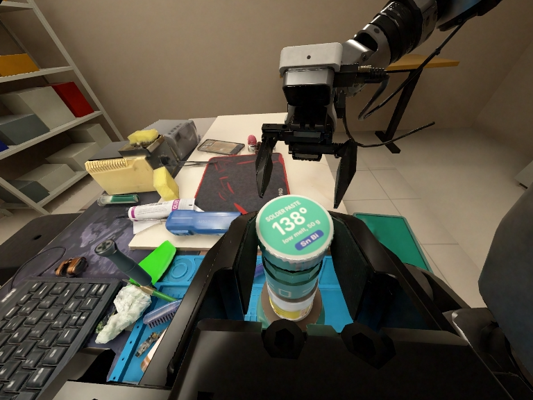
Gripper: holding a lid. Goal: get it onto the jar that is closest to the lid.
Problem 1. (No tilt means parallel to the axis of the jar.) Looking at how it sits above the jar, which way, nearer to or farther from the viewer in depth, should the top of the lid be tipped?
Away from the viewer

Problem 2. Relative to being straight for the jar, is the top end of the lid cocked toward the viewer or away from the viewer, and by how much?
Toward the viewer, 5°

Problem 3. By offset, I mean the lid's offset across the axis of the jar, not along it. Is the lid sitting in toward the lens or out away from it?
out

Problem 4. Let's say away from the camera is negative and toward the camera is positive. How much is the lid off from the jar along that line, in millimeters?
-3.4 mm

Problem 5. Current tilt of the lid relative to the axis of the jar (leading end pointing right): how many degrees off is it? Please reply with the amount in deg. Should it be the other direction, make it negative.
-1

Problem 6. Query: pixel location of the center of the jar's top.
(292, 246)

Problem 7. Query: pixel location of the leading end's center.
(292, 235)

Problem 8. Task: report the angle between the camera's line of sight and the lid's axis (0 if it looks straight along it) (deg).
31 degrees

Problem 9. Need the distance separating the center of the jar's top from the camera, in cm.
9.9 cm

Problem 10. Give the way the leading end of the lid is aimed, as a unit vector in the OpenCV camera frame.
[0.07, 0.66, 0.74]

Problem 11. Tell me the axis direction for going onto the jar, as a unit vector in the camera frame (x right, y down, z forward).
[0.07, 0.72, 0.69]

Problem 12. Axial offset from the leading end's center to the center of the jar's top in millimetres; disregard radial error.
5.4 mm

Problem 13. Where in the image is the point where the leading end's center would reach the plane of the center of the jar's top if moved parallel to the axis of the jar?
(292, 240)

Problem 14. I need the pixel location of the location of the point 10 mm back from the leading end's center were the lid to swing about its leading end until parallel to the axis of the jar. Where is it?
(293, 223)

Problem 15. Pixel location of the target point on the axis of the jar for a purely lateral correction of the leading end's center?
(292, 240)
